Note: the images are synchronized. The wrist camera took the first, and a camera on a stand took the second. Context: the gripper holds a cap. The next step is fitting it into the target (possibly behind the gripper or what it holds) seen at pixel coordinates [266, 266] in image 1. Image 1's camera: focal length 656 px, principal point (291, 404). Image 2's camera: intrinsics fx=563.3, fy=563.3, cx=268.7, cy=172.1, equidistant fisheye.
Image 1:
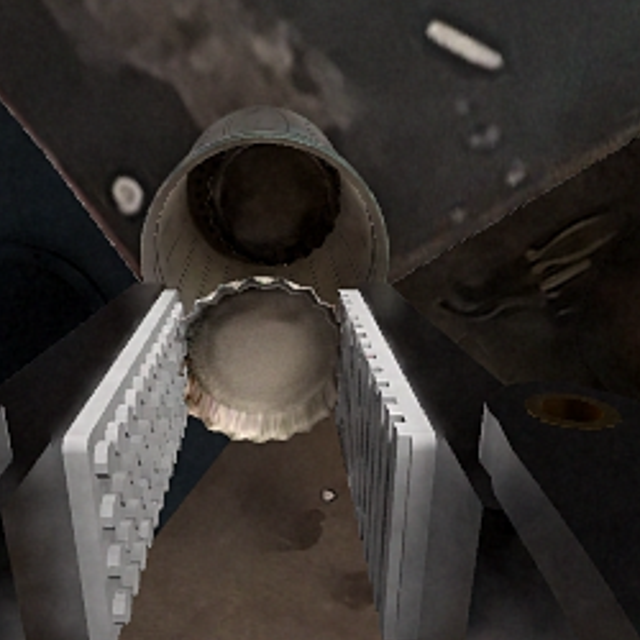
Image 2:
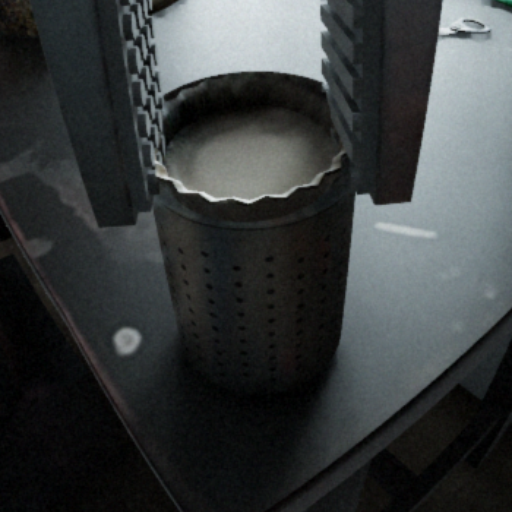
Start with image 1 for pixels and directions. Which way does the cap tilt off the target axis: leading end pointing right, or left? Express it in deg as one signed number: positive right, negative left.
1

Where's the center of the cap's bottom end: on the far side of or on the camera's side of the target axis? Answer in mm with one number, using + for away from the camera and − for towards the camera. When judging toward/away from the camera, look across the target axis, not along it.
13.1

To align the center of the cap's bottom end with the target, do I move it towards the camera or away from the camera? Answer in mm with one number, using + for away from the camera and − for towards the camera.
-13.1

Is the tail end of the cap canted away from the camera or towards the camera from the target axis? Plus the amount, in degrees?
away, 5°
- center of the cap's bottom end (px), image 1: (262, 348)
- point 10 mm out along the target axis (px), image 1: (266, 288)
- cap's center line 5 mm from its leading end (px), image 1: (261, 364)
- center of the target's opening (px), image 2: (250, 122)
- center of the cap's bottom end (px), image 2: (249, 161)
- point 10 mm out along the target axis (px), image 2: (247, 66)
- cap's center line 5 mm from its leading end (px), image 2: (247, 133)
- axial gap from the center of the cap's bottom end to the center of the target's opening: 1.3 mm
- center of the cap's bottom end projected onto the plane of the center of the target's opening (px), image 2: (249, 169)
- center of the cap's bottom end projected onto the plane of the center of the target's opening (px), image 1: (261, 344)

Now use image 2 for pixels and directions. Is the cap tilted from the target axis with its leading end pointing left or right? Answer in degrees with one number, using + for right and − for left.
1

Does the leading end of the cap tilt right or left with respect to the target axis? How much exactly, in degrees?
right, 1°
